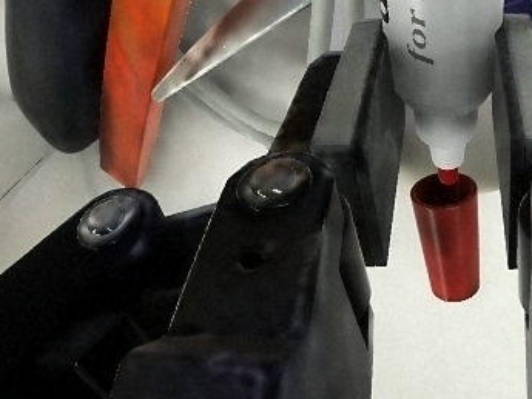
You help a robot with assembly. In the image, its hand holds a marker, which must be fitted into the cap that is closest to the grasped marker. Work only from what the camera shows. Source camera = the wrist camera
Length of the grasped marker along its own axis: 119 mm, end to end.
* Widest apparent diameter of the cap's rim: 57 px
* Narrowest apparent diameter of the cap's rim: 31 px
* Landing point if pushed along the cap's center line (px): (451, 207)
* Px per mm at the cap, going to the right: 4.6

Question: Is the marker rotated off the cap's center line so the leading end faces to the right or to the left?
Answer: Left
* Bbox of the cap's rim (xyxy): [415, 174, 472, 205]
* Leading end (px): (448, 180)

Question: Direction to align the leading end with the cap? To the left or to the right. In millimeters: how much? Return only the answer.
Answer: Left, 1.2 mm
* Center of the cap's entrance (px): (443, 188)

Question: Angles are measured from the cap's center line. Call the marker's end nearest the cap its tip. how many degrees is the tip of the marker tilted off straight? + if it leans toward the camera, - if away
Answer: -15°

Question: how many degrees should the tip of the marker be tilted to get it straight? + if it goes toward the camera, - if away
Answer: +15°

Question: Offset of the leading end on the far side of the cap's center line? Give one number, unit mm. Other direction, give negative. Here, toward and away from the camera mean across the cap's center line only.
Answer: -7.4

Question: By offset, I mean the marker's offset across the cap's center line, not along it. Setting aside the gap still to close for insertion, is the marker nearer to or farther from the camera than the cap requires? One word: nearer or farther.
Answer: nearer
